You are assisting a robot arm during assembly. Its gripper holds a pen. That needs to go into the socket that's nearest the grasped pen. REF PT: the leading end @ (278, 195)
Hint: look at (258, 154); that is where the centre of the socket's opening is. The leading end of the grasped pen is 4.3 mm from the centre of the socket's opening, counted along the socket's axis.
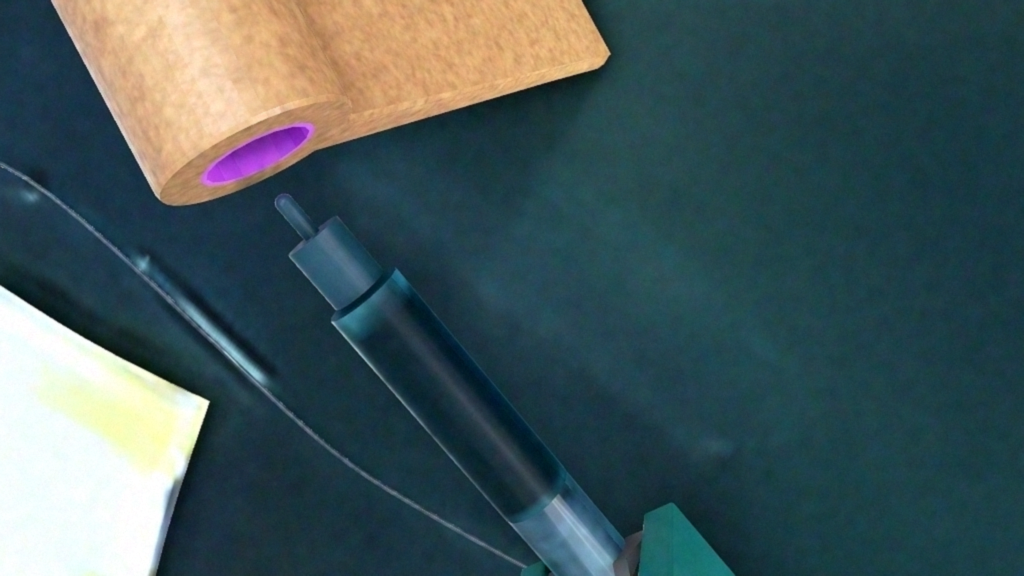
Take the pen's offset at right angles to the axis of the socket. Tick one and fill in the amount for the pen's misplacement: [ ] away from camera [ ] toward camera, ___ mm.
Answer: Away from camera, 2.0 mm
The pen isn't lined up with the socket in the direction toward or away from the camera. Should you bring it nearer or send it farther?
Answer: Nearer
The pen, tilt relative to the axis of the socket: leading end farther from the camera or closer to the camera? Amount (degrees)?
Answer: 14 degrees closer
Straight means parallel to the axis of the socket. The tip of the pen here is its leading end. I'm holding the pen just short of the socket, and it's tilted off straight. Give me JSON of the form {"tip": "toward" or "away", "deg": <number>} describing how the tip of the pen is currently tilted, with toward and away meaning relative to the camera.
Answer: {"tip": "toward", "deg": 14}
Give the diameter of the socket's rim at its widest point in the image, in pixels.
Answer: 114
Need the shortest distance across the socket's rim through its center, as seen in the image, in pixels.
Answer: 29
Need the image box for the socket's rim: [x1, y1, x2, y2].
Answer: [206, 126, 309, 182]
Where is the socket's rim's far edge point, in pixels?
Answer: (265, 167)
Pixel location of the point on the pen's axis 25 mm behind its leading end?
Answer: (426, 367)
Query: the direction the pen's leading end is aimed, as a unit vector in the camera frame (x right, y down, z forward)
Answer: [-0.61, -0.75, -0.26]
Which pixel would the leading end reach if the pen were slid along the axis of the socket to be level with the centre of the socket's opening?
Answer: (259, 160)
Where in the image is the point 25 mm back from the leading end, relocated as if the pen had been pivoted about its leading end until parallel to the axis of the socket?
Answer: (389, 402)
